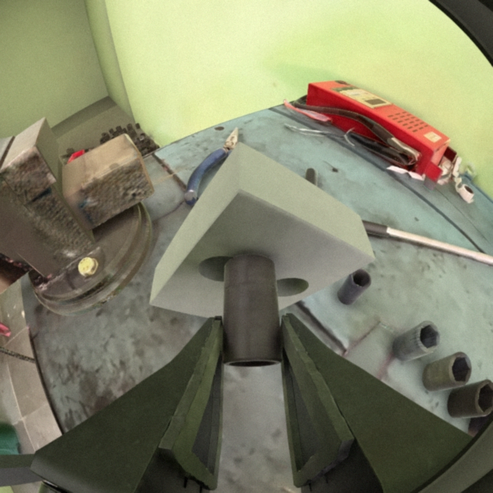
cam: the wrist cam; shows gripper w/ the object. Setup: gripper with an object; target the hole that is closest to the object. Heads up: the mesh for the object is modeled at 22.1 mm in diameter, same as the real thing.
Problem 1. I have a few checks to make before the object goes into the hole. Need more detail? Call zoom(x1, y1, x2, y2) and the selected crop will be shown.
zoom(150, 190, 350, 390)
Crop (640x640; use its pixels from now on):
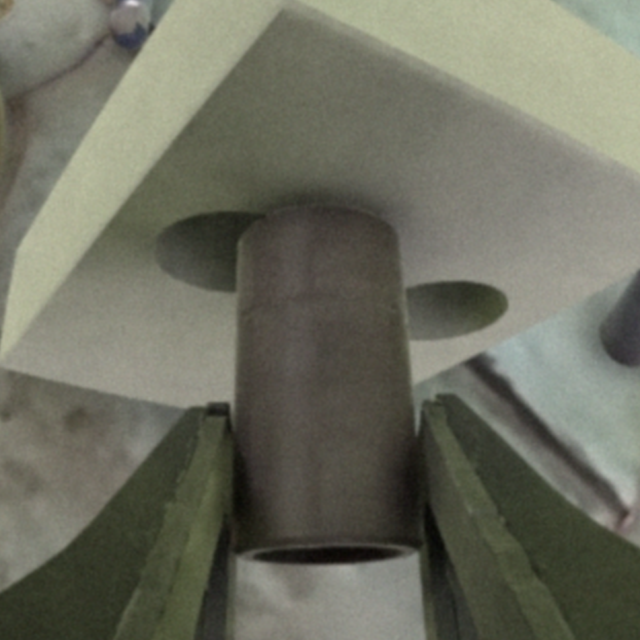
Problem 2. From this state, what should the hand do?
Move the object 12 mm left and 6 mm away from the camera. Then slide it straight in.
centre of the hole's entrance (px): (235, 256)
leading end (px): (319, 243)
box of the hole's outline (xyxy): [151, 211, 318, 293]
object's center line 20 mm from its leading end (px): (323, 379)
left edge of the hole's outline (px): (152, 255)
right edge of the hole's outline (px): (319, 256)
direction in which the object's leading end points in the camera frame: [-0.02, -0.82, 0.58]
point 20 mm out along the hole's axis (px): (231, 386)
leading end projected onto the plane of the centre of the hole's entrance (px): (318, 235)
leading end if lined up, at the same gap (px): (235, 263)
